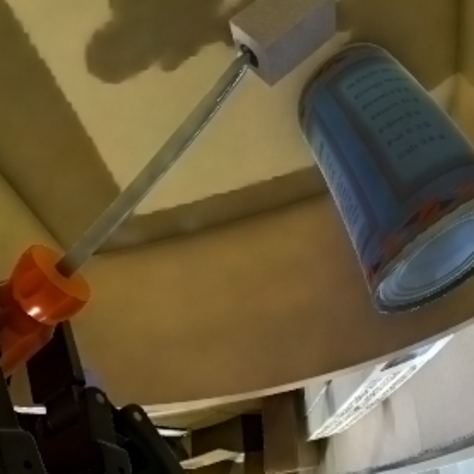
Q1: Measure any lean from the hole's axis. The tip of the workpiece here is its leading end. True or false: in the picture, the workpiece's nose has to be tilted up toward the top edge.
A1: False

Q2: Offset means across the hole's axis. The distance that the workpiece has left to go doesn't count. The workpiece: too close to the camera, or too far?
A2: Too close

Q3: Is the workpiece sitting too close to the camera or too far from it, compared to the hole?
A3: Too close
